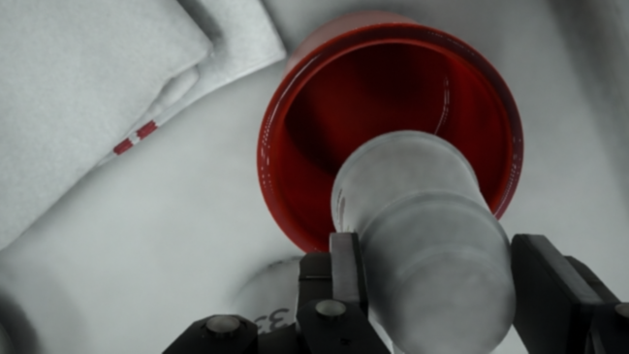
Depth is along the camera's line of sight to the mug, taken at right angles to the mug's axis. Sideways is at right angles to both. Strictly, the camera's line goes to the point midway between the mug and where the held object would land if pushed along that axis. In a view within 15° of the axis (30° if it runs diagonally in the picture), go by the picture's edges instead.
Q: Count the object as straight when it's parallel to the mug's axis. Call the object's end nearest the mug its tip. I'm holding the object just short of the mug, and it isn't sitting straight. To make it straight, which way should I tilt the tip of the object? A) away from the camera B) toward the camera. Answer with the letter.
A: B
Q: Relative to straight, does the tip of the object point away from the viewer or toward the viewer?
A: away
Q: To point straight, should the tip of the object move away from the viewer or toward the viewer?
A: toward
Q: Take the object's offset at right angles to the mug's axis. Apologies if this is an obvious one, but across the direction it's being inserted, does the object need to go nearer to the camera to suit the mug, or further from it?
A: nearer
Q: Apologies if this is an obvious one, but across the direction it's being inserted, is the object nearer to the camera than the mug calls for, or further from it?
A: further
